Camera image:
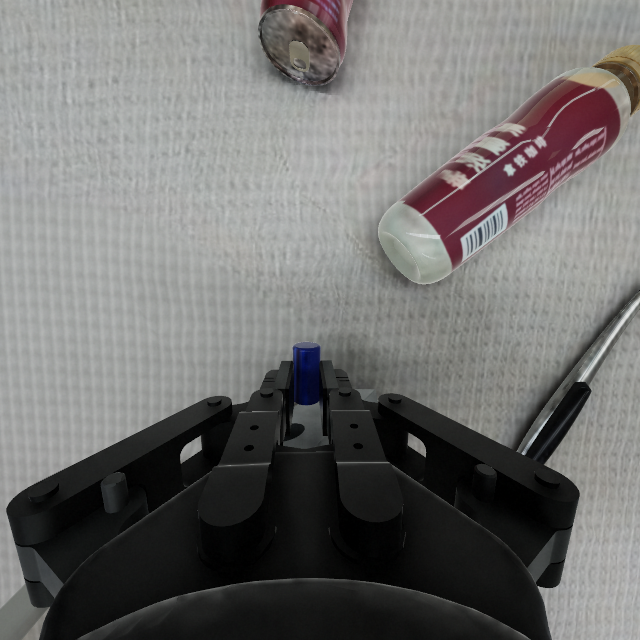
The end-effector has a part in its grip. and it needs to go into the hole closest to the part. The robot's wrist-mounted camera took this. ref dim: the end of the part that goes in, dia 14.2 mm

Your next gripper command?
Swing the part's back end 10° left and 8° away from the camera, pivoting on its leading end. Move the part 1.37 cm left and 0.37 cm towards the camera. Then guide it straight in.

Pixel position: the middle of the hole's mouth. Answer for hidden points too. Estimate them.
(286, 432)

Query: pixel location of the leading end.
(306, 399)

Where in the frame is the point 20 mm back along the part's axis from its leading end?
(306, 363)

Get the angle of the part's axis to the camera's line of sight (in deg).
64

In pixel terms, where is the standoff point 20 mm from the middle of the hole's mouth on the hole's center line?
(278, 395)

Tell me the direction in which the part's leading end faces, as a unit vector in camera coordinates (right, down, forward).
[-0.01, 0.98, 0.19]

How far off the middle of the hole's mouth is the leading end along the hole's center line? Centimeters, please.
1.32 cm

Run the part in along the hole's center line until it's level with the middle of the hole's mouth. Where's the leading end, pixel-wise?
(311, 422)

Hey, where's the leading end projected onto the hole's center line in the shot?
(281, 408)
